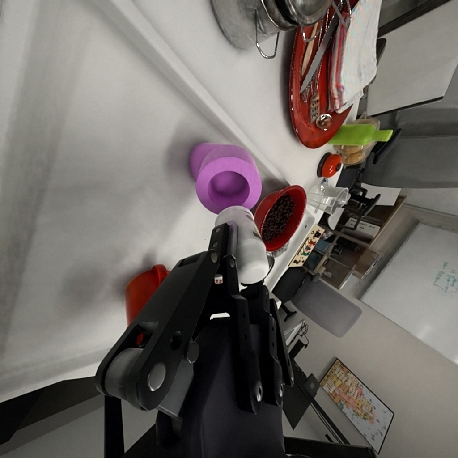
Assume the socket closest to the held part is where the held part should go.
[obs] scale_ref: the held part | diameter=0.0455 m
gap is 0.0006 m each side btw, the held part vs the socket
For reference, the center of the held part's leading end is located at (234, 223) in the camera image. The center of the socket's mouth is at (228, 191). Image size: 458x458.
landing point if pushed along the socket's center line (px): (234, 212)
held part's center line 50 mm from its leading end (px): (246, 255)
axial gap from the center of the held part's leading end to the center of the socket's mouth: 19.4 mm
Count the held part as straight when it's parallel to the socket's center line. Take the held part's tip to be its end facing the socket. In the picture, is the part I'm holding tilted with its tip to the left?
Yes
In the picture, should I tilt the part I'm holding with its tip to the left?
No
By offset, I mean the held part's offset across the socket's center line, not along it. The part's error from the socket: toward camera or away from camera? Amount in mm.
Away from camera, 29.5 mm.
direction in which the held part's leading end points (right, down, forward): [-0.18, -0.60, 0.78]
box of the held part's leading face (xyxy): [214, 205, 253, 238]
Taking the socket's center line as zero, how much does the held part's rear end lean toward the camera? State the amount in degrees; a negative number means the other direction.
7
